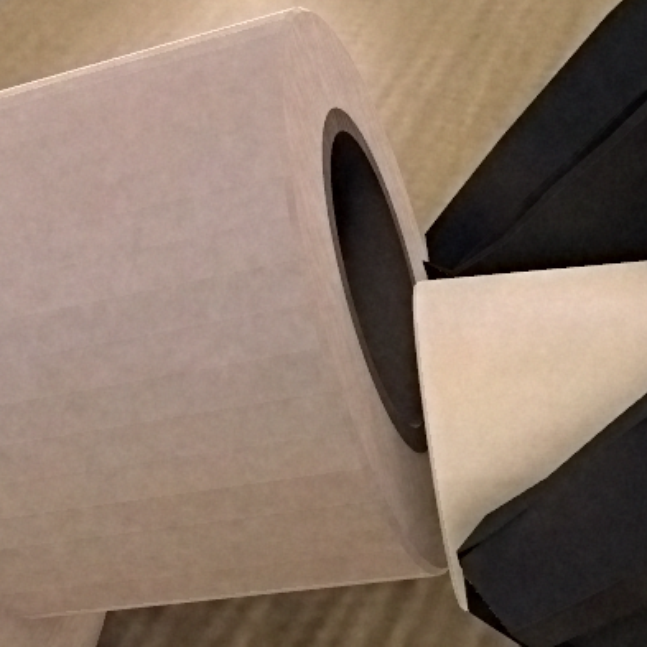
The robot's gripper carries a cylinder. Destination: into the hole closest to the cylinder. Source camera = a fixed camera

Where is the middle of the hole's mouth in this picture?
(380, 274)
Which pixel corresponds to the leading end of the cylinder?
(437, 441)
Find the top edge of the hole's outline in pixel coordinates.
(345, 131)
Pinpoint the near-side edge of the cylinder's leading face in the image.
(428, 455)
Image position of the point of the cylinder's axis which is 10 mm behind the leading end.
(553, 435)
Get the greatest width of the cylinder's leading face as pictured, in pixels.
334 px
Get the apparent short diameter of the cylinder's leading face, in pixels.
19 px
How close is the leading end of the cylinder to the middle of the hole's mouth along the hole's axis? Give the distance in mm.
3.2 mm
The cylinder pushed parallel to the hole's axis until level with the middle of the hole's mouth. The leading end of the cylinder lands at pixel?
(402, 446)
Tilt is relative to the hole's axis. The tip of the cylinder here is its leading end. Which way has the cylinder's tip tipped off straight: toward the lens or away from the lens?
Toward the lens, by 7°.
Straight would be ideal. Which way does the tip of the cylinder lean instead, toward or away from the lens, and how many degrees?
Toward the lens, 7°
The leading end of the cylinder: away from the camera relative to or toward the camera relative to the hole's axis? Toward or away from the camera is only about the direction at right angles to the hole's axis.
toward
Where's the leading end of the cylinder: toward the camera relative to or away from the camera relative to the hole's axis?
toward
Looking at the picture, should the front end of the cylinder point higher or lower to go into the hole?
lower
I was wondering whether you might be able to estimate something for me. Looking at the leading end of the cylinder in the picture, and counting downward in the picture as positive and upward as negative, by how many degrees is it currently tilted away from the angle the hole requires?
-6°
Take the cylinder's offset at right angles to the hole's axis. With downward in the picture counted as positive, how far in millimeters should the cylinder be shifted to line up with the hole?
-16.1 mm
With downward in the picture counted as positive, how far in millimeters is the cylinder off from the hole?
+16.1 mm
